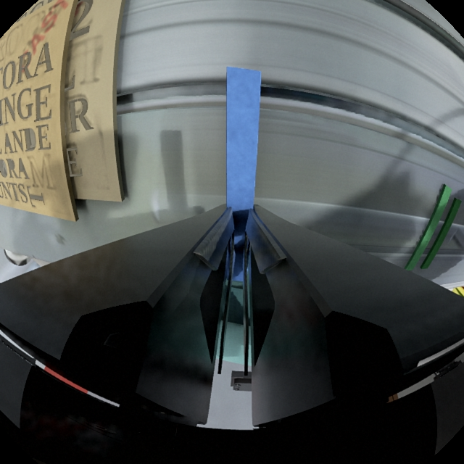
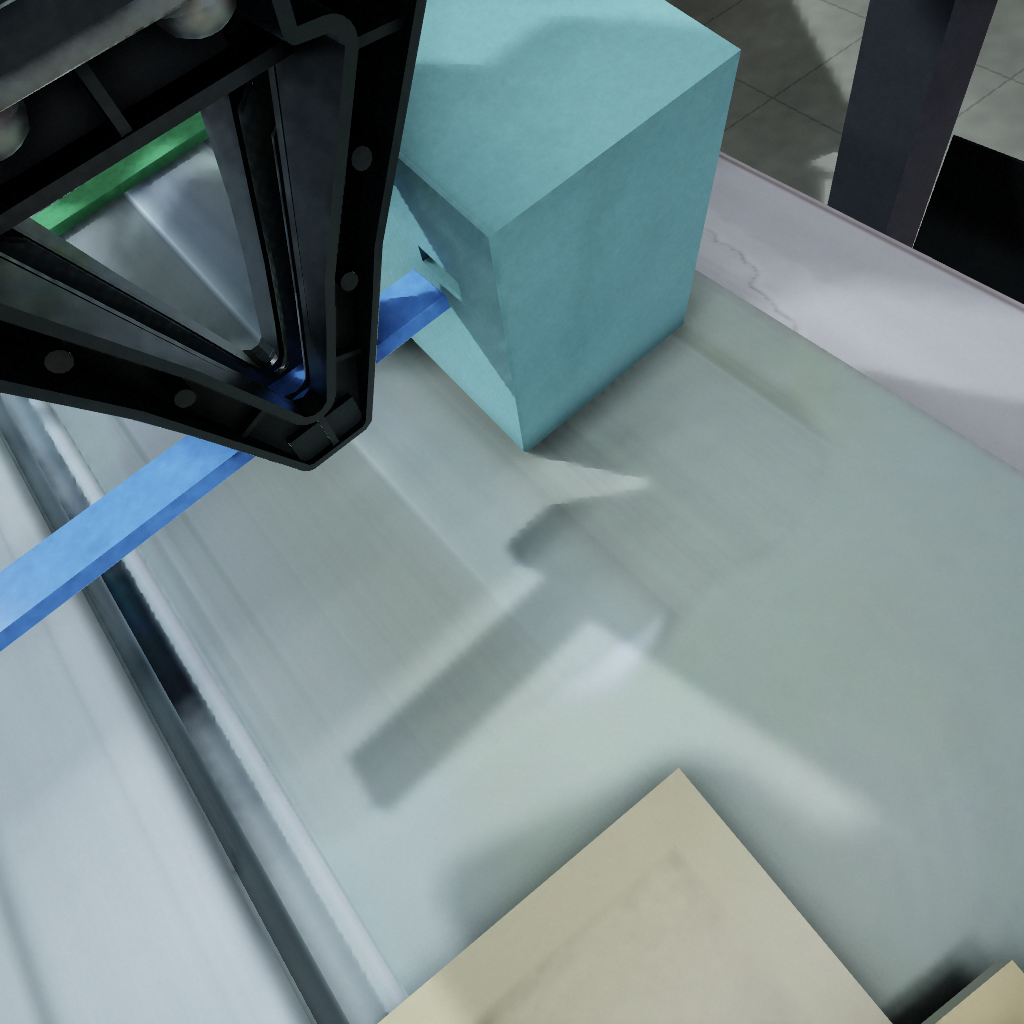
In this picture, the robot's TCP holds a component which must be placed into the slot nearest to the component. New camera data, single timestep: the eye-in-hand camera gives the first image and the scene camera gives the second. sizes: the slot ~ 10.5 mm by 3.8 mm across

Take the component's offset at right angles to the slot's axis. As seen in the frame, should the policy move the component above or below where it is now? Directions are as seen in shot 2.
Above
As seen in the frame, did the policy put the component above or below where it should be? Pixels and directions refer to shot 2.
Below
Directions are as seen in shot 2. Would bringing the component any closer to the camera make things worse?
No
